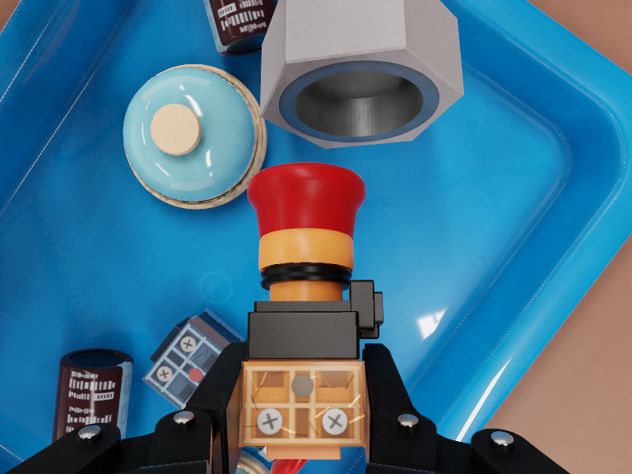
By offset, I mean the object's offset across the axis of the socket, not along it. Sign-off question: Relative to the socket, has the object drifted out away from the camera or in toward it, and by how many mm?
Out away from the camera, 1 mm
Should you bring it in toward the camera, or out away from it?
In toward the camera
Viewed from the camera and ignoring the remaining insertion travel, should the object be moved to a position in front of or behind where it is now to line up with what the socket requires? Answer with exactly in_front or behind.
in_front
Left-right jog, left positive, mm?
-17 mm
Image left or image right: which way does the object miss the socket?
Image left
